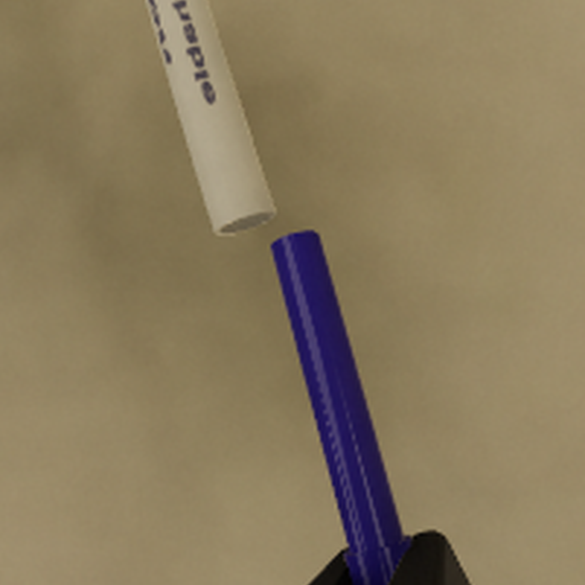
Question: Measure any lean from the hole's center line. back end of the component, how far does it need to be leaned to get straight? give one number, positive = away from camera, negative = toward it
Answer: +8°
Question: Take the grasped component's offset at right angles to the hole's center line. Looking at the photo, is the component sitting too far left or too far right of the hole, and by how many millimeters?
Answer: Too far right, 5.1 mm
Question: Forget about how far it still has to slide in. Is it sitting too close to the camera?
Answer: Yes
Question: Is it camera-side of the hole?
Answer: Yes.
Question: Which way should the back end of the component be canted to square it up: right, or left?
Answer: It should be canted right.
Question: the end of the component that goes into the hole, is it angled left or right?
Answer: right
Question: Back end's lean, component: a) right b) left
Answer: b
